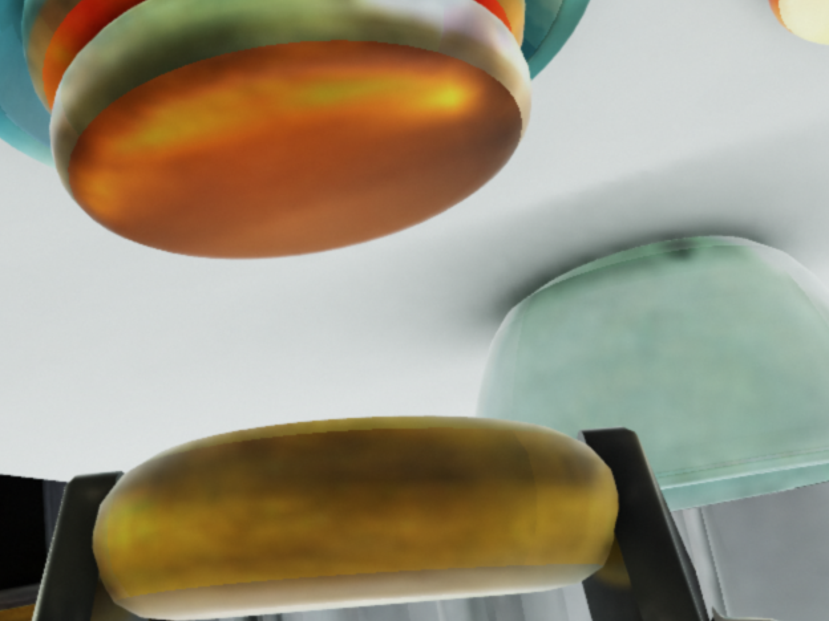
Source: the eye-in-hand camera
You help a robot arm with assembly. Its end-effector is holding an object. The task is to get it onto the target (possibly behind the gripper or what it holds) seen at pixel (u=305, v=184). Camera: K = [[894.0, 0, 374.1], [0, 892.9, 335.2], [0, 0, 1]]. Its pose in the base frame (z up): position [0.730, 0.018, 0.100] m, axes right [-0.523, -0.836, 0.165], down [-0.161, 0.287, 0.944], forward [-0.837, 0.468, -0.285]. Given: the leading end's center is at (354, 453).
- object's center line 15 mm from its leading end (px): (362, 570)
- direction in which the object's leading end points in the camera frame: [-0.08, -0.95, 0.30]
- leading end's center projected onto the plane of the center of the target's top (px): (310, 178)
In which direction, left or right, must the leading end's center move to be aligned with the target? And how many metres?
left, 0.0008 m
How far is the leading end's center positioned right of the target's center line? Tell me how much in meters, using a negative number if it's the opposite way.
+0.0008
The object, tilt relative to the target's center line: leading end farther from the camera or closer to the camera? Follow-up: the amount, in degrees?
farther, 1°
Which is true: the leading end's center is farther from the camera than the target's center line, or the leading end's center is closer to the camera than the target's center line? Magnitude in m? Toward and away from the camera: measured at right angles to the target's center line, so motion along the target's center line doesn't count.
closer, 0.0016 m
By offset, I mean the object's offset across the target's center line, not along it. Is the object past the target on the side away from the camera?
No
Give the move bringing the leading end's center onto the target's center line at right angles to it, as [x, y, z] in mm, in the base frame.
[-0.9, 1.6, 0.0]
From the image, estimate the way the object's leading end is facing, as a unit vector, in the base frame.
[-0.06, -0.07, -1.00]
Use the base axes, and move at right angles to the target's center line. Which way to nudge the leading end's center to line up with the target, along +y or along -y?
+y
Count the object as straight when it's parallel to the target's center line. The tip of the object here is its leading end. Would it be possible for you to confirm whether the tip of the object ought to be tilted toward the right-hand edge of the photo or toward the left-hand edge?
It ought to be tilted toward the left-hand edge.
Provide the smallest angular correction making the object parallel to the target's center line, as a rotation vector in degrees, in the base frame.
[4, -3, 0]
